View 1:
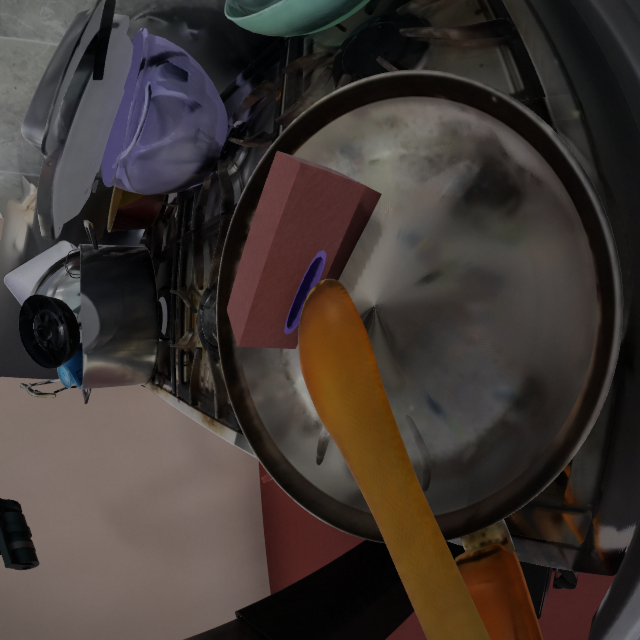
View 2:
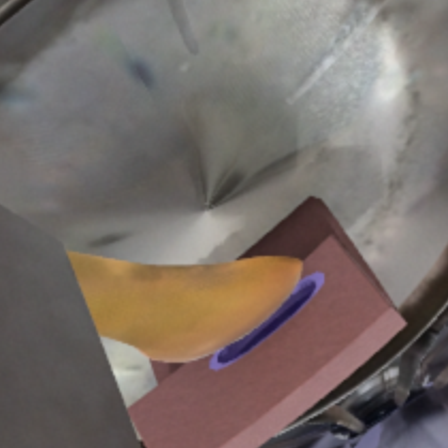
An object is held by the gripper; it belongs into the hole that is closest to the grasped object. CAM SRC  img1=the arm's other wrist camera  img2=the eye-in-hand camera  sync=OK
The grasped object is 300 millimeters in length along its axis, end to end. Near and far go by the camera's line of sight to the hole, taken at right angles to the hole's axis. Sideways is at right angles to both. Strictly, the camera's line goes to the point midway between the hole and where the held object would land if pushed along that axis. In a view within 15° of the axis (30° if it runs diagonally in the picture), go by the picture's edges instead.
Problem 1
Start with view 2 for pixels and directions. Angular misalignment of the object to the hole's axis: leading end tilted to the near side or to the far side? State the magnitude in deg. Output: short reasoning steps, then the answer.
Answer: Leading end at [265, 315]
50 mm back along its center line: [215, 310]
If it were straight, that would be at [202, 282]
The difference has a component of 23.1 px to the near side
At about 3.28 px/mm, that's 23.1 / 3.28 = 7.0 mm
Its rear end leans asin(7.0 / 50) = 8° that way, so its leading end points to the far side
Answer: 8° to the far side

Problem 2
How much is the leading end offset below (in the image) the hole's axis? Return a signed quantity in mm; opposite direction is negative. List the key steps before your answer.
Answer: Leading end at [265, 315], hole at [266, 322]
Gap along the axis ≈ 3.2 mm
Pushed straight in, it lands at [268, 317]
Its miss has a component of 5.5 px toward the top of the picture
Scale that way ≈ 3.09 px/mm
Offset = 5.5 / 3.09 = 1.8 mm
Answer: -1.8
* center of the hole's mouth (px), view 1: [304, 294]
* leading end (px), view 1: [307, 301]
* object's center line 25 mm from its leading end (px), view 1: [320, 330]
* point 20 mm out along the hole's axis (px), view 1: [320, 318]
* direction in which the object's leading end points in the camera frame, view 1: [-0.25, -0.54, 0.81]
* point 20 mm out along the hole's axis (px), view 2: [245, 311]
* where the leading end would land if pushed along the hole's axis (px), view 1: [305, 297]

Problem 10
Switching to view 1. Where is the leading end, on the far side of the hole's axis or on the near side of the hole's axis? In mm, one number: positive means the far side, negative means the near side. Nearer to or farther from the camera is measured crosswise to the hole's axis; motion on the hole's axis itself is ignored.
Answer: 1.7

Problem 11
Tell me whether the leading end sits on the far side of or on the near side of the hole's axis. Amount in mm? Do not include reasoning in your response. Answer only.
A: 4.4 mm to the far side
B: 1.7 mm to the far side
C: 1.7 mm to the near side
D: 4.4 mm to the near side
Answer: B
